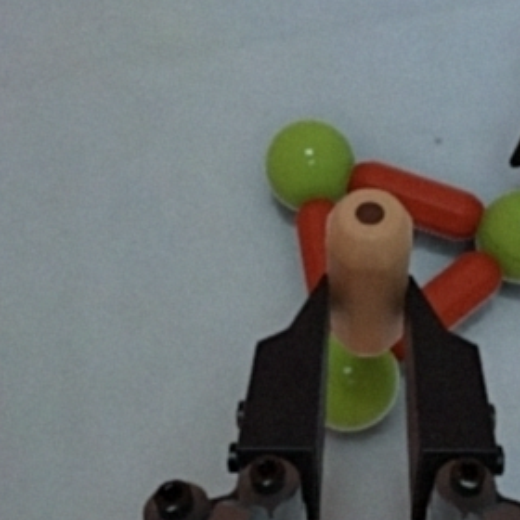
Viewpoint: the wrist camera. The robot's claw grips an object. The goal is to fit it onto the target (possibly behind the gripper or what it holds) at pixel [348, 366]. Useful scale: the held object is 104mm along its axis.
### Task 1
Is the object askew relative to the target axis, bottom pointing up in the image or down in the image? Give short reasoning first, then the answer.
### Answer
Bottom at (365, 377)
50 mm back along its center line: (367, 287)
If it were straight, that would be at (369, 324)
The difference has a component of 37.8 px up in the image
At about 4.07 px/mm, that's 37.8 / 4.07 = 9.3 mm
Its back end leans asin(9.3 / 50) = 11° that way, so its bottom points down in the image
Final answer: Down
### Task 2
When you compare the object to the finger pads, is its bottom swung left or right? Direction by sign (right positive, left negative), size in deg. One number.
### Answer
0
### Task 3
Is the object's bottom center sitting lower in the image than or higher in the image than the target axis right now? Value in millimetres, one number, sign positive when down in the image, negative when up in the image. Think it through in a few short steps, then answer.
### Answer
Bottom at (365, 377), target at (348, 366)
Gap along the axis ≈ 7.8 mm
Pushed straight on, it lands at (365, 383)
Its miss has a component of 17.1 px down in the image
Scale that way ≈ 3.1 px/mm
Offset = 17.1 / 3.1 = 5.5 mm
Final answer: 5.5
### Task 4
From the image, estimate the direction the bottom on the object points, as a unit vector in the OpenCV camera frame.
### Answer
[-0.02, 0.48, 0.88]
